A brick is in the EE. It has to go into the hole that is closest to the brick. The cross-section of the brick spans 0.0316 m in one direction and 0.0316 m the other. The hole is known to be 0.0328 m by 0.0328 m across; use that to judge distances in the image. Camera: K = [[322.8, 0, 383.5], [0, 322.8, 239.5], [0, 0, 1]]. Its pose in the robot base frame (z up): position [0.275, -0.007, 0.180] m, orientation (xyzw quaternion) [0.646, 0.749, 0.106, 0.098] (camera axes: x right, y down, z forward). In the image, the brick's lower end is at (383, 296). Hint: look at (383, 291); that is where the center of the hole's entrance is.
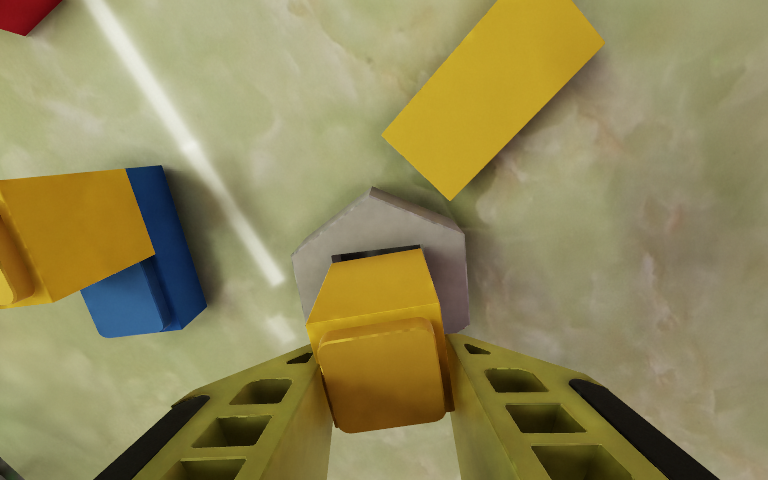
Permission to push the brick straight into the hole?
Not yet. Twist the brick 3° clockwise, as seen from its rear end. Then guide it straight in.
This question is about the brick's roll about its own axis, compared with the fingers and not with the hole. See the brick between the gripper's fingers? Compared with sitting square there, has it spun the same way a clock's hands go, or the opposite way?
It has spun the opposite way to a clock's hands, by 7°.
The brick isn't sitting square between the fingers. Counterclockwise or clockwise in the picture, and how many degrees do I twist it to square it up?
Clockwise, 7°
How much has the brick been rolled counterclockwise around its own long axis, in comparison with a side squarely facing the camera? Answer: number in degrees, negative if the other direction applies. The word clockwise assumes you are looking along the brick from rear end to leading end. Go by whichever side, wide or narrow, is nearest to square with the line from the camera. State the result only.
+10
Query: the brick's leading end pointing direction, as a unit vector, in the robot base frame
[-0.02, -0.01, -1.00]
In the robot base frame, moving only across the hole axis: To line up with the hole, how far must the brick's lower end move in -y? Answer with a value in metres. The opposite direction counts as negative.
+0.0004
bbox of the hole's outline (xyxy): [331, 244, 431, 335]
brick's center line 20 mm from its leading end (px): (383, 328)
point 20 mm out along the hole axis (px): (382, 320)
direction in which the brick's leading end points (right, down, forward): [0.00, -0.30, 0.95]
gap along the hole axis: 0.0032 m
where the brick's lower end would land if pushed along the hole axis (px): (384, 292)
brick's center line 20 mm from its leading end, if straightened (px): (383, 327)
